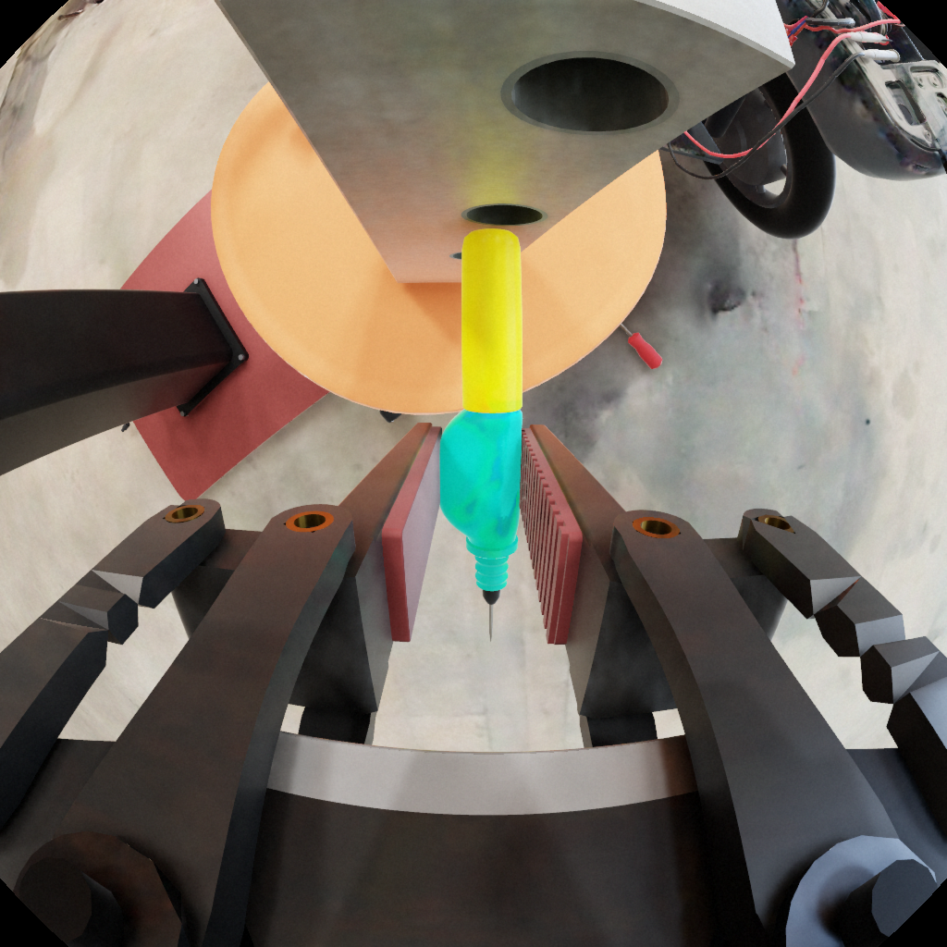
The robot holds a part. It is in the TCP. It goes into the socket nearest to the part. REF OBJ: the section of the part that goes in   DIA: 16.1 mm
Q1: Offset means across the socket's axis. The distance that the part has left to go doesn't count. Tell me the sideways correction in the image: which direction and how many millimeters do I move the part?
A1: Right, 3 mm
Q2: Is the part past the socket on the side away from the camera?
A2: Yes
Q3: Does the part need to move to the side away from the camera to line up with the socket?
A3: No
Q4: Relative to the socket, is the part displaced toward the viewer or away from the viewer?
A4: Away from the viewer
